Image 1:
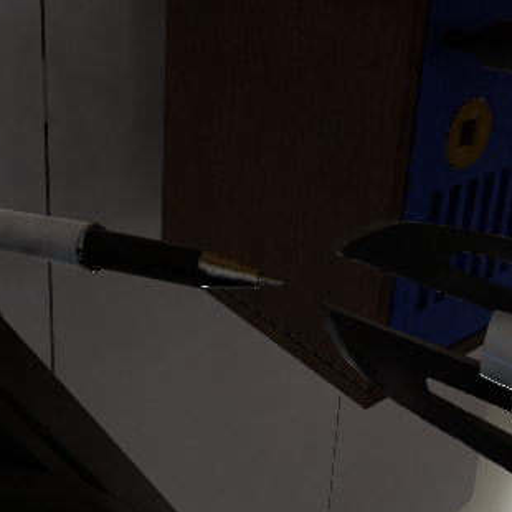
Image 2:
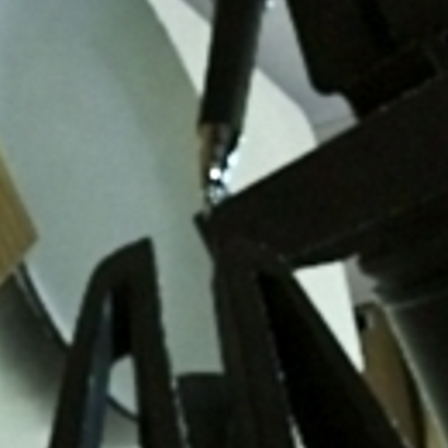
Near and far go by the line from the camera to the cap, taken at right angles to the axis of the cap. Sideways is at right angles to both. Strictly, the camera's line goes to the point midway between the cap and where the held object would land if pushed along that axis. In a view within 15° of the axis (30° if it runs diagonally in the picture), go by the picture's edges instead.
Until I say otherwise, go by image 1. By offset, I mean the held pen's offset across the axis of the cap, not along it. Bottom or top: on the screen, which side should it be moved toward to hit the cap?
top
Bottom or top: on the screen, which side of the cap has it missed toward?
bottom
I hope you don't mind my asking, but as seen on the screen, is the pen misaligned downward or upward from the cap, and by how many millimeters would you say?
Downward, 3.1 mm
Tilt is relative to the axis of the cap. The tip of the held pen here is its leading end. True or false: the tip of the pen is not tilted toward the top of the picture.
False
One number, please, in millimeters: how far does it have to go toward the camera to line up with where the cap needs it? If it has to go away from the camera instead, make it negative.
-3.7 mm
